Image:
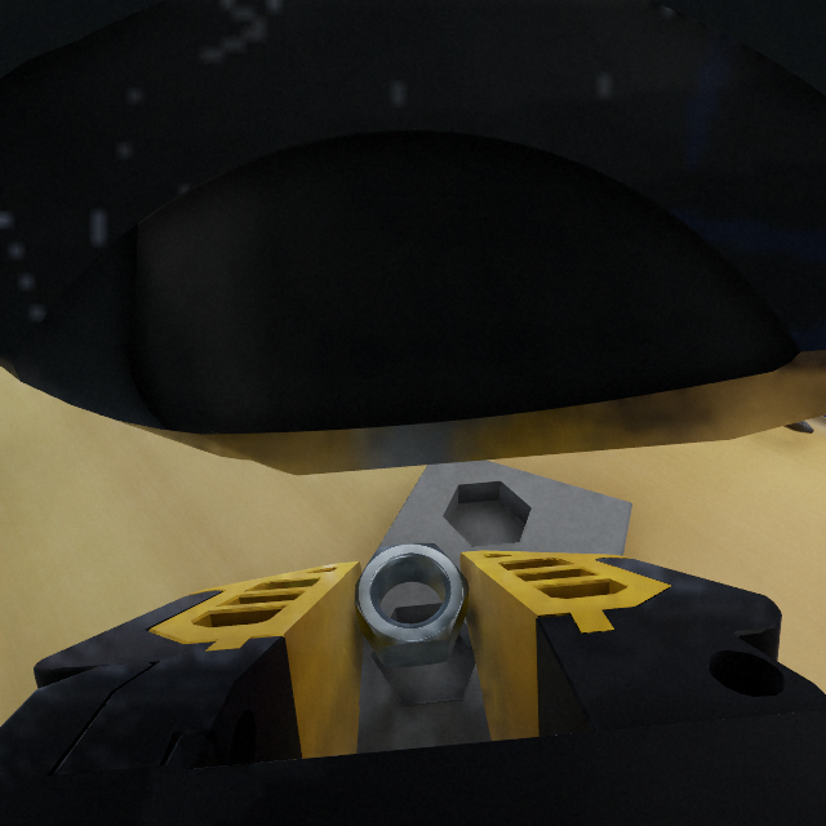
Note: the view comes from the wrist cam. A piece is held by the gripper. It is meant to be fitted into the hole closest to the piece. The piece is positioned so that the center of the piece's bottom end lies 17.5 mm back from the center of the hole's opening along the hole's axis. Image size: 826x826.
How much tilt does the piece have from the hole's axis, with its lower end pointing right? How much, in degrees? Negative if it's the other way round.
-1
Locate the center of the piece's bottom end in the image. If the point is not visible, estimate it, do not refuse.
[411, 615]
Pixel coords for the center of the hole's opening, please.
[426, 649]
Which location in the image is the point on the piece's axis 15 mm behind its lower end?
[410, 579]
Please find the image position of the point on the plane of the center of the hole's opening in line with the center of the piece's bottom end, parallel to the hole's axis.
[414, 651]
